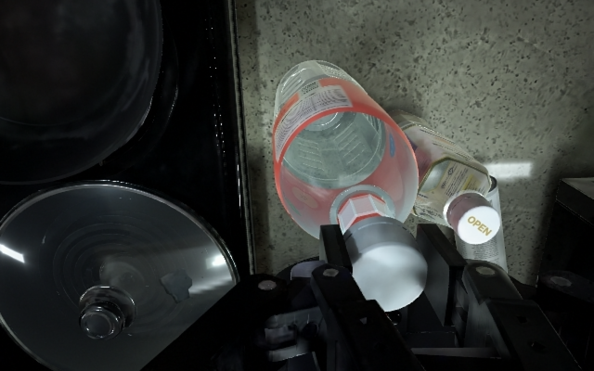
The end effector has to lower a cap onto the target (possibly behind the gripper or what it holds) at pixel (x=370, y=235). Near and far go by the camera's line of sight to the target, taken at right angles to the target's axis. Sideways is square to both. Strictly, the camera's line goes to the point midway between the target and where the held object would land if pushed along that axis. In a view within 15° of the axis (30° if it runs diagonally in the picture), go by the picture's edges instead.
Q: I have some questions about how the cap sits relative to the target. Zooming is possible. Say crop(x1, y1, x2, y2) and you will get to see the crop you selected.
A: crop(310, 150, 450, 290)
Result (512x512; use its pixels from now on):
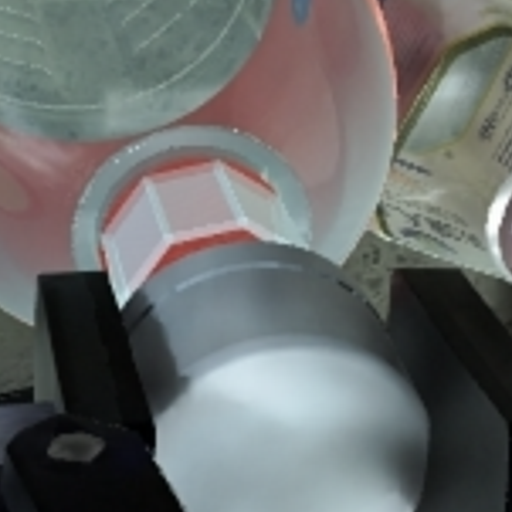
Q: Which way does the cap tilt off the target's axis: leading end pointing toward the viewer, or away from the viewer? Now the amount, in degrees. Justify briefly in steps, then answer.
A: If it were straight, the cap would be seen about 33° from end-on
It's seen about 34° from end-on
Its rear end leans 34 - 33 = 1° away from the viewer, so its leading end points toward the viewer
Answer: Toward, 1 degree
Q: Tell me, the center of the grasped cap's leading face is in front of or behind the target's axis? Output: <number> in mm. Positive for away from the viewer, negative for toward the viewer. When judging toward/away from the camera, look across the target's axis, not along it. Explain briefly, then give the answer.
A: Leading end at [241, 364], target at [220, 311]
Gap along the axis ≈ 21.4 mm
Pushed straight on, it lands at [205, 272]
Its miss has a component of 41.2 px toward the viewer
Scale that way ≈ 7.09 px/mm
Offset = 41.2 / 7.09 = 5.8 mm
Answer: -5.8
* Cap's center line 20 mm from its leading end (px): [283, 473]
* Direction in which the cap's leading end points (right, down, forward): [-0.04, -0.40, 0.92]
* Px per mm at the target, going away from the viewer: 7.0
